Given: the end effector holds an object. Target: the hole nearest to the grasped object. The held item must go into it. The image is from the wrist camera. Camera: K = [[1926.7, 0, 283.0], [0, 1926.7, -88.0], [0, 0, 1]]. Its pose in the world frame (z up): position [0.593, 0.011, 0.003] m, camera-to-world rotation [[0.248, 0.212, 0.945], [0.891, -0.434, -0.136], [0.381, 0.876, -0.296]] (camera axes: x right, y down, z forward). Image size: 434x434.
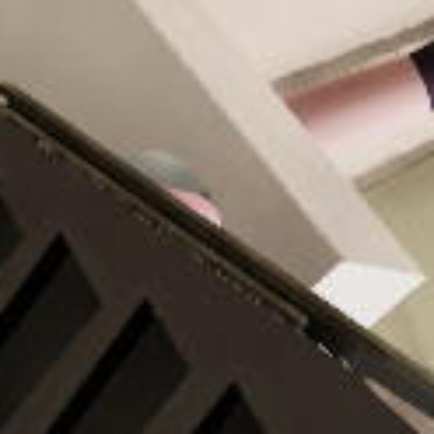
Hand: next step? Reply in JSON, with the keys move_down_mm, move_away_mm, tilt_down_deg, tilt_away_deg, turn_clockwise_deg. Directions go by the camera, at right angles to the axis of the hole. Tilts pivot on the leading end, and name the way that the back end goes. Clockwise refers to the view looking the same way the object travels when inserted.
{"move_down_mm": -0.3, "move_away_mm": 4.8, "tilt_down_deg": 1, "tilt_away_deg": -6, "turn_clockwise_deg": 0}
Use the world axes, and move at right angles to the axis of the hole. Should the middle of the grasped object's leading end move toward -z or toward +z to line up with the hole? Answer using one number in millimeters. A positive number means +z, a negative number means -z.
-3
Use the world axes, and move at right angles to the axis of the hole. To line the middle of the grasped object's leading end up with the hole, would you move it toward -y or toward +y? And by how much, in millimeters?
-y, 4 mm
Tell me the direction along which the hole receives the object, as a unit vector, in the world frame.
[1.00, 0.00, 0.00]
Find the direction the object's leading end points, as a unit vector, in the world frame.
[0.99, 0.08, 0.07]
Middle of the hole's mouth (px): x=148, y=218
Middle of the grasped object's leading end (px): x=191, y=232
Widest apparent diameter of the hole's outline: 135 px
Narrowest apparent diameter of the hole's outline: 126 px
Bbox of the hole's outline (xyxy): [84, 151, 212, 286]
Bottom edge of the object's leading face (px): x=183, y=269
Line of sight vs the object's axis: 23.2°
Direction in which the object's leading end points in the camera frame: [0.34, 0.24, 0.91]
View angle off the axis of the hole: 18.7°
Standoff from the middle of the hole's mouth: 6 mm
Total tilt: 5.9°
